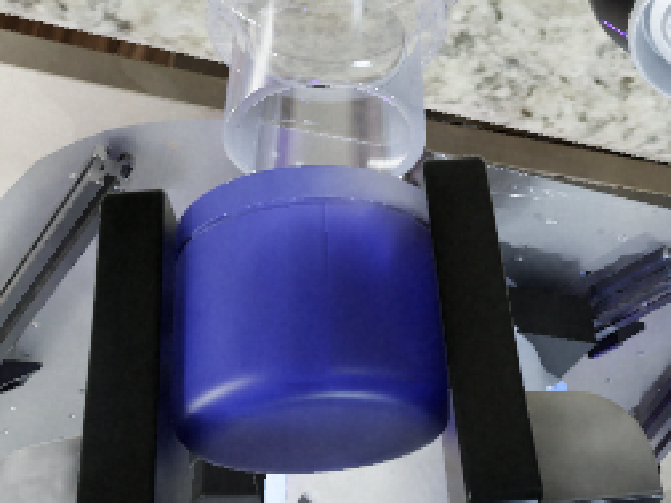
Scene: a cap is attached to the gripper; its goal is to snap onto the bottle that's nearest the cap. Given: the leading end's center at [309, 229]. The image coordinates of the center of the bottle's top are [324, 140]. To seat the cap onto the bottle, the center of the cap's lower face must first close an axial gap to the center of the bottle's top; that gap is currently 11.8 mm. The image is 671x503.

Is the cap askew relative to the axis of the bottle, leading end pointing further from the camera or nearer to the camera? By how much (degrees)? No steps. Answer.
5 deg nearer
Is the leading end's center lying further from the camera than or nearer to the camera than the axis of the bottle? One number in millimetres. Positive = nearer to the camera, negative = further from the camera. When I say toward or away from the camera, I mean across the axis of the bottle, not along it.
-1
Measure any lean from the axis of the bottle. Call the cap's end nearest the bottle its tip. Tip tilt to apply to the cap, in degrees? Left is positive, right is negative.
-4°
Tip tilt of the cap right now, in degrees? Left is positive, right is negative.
+4°
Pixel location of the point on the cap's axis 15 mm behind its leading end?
[313, 357]
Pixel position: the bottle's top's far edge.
[322, 197]
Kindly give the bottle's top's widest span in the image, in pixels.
204
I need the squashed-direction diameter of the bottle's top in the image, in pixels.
121
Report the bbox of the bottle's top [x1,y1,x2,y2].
[222, 75, 425, 196]
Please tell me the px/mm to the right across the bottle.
8.1
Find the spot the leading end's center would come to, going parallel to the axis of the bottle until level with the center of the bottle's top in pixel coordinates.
[312, 146]
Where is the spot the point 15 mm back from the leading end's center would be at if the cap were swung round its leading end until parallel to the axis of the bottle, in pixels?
[305, 353]
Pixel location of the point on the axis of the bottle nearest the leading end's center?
[322, 223]
